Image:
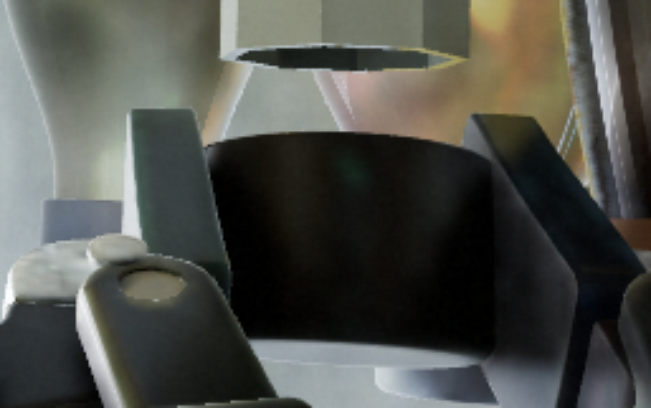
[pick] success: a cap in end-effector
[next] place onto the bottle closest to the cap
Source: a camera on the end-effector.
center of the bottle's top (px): [340, 60]
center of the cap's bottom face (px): [341, 161]
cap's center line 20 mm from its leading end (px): [337, 356]
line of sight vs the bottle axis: 84°
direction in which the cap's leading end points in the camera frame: [0.07, -0.97, 0.24]
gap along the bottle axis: 10.5 mm
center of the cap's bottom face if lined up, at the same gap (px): [338, 160]
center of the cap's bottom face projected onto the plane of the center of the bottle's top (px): [342, 60]
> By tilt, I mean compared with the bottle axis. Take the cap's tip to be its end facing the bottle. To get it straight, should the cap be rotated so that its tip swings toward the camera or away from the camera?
Toward the camera
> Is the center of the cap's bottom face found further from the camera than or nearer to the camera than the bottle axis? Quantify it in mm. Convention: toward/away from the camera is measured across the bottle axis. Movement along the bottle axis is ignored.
Can't tell exactly from this view: probably between 8.0 mm nearer and 4.0 mm further. A closer look or another angle would help.
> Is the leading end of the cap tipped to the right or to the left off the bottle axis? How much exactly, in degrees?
0°
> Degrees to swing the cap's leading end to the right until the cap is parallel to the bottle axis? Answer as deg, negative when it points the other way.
0
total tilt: 9°
